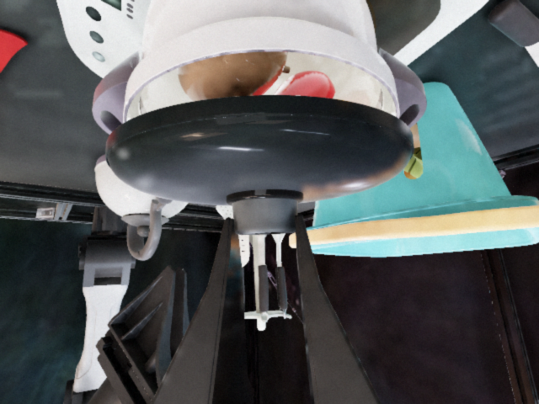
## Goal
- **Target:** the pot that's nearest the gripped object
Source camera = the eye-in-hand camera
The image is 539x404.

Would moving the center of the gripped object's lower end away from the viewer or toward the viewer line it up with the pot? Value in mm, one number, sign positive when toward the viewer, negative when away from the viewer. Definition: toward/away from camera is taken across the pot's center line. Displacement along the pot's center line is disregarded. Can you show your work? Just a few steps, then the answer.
Leading end at (261, 160), pot at (263, 144)
Gap along the axis ≈ 10.3 mm
Pushed straight on, it lands at (261, 139)
Its miss has a component of 5.8 px toward the viewer
Scale that way ≈ 1.01 px/mm
Offset = 5.8 / 1.01 = 5.7 mm
Final answer: -5.7
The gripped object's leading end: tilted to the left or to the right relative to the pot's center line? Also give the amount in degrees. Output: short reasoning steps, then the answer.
Leading end at (261, 160)
30 mm back along its center line: (264, 229)
If it were straight, that would be at (264, 229)
The difference has a component of 0.4 px to the left
At about 2.41 px/mm, that's 0.4 / 2.41 = 0.2 mm
Its tail end leans asin(0.2 / 30) = 0° that way
Final answer: 0°
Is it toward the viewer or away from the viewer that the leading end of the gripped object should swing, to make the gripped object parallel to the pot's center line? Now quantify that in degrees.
away, 7°
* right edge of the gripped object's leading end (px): (396, 156)
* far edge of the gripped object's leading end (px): (263, 186)
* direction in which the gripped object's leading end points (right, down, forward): [-0.04, -0.99, 0.14]
